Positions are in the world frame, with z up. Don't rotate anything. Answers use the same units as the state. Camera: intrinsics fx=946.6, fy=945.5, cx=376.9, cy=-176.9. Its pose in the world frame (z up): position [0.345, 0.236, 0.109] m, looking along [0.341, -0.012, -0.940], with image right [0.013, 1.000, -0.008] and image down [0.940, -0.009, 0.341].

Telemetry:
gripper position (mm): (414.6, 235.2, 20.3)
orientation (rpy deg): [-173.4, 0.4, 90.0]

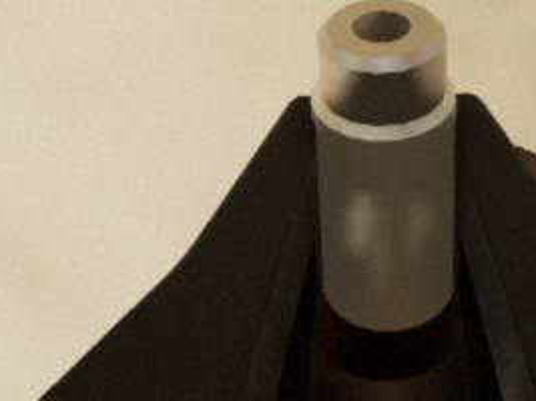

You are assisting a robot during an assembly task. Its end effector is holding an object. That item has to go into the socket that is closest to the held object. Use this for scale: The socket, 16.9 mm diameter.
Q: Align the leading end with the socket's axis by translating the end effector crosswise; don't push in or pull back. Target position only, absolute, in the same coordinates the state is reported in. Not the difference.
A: (414.6, 234.8, 22.3)
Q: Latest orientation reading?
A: [-173.4, 0.4, 90.0]
